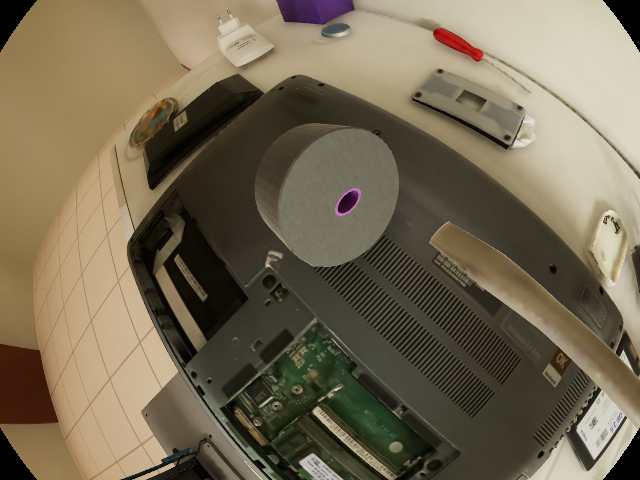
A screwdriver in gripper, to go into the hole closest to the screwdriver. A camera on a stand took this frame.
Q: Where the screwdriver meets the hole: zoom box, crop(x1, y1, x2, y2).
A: crop(280, 110, 560, 390)
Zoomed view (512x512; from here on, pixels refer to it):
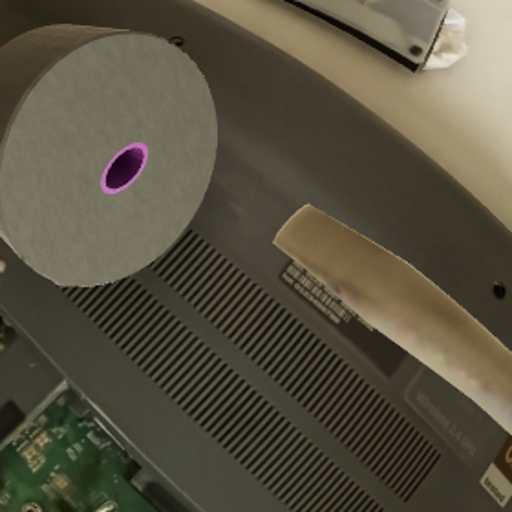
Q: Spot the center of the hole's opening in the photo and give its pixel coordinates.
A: (125, 168)
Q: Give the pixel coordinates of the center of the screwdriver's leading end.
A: (290, 222)
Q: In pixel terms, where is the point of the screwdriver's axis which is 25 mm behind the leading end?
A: (444, 333)
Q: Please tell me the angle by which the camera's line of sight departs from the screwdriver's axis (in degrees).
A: 63.0°
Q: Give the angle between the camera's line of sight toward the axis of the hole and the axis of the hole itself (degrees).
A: 41.5°
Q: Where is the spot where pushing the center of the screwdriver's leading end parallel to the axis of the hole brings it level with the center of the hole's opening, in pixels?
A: (139, 149)
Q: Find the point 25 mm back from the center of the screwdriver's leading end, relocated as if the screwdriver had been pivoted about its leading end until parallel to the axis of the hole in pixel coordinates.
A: (455, 315)
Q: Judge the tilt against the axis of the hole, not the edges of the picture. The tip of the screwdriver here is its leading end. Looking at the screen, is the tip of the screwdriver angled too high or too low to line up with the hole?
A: Too high
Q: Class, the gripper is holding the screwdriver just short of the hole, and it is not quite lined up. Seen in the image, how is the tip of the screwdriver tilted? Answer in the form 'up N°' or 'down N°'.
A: up 5.1°
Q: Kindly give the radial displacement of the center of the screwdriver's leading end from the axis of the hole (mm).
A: 4.3 mm
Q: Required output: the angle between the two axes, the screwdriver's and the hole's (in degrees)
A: 5.2°
